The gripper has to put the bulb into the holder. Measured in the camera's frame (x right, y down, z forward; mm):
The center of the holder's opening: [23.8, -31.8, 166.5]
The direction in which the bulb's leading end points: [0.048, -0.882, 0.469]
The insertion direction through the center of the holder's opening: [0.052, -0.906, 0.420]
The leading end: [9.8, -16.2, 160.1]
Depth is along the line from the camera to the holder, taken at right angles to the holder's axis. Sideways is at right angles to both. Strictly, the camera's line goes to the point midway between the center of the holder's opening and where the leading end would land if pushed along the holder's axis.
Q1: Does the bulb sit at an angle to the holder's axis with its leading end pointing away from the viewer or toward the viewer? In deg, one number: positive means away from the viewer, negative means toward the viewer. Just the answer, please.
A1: 3

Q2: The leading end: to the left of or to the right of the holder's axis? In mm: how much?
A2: Left, 13.1 mm

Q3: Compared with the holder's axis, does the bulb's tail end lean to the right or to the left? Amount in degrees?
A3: 0 deg
